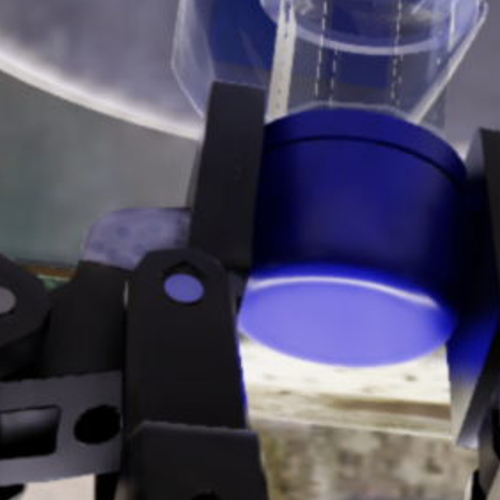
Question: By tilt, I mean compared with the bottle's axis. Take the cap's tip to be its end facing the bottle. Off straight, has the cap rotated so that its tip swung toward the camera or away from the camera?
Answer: Away from the camera
